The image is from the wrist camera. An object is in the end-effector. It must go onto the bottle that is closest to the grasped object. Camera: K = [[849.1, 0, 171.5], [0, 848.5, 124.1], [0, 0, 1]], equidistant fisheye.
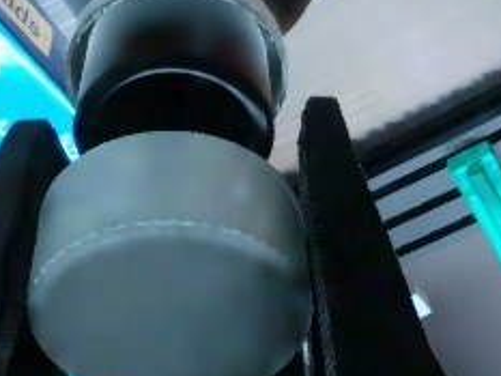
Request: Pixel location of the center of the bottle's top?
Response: (173, 139)
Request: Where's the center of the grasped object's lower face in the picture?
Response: (171, 235)
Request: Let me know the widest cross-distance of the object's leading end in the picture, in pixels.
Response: 264 px
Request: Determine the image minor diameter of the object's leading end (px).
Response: 191 px
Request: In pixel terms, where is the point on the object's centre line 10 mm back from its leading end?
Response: (169, 300)
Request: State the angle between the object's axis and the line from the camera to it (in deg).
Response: 44°
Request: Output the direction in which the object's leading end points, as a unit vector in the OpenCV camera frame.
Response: [0.01, -0.59, 0.80]
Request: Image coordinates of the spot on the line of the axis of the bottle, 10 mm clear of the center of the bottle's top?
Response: (171, 194)
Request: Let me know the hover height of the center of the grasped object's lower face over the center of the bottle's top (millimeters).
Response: 11 mm
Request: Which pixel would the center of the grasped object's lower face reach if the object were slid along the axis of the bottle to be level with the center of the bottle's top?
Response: (173, 171)
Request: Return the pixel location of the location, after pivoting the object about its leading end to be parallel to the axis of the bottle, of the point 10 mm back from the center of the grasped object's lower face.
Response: (168, 301)
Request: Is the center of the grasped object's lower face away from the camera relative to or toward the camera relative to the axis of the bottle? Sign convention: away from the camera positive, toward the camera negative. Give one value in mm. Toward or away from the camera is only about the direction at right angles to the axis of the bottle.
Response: 5
